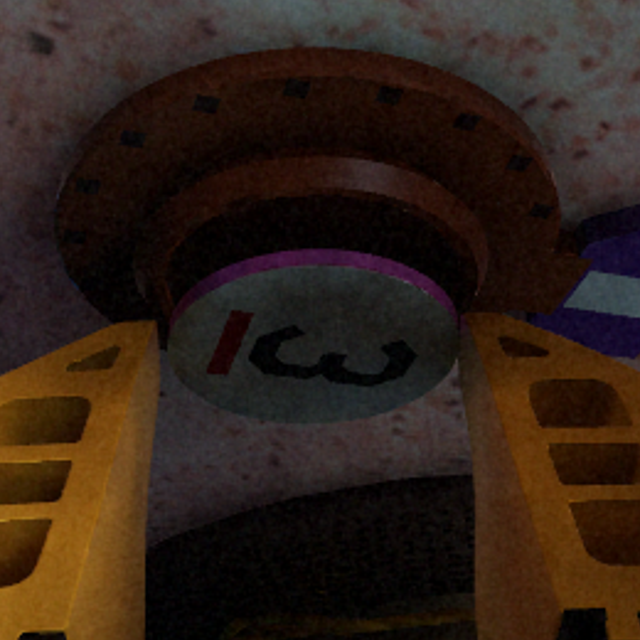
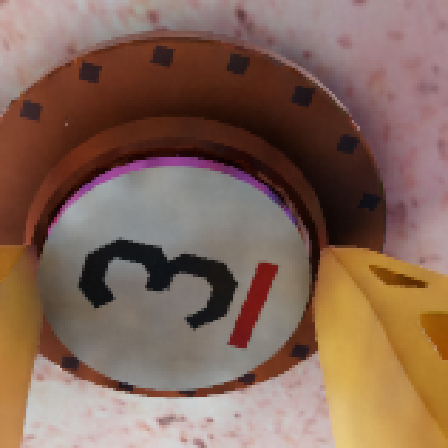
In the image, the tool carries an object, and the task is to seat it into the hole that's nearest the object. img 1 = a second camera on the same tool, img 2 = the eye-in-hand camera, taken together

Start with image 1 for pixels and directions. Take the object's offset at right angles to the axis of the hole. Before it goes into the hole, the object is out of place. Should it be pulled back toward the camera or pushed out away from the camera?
Pulled back
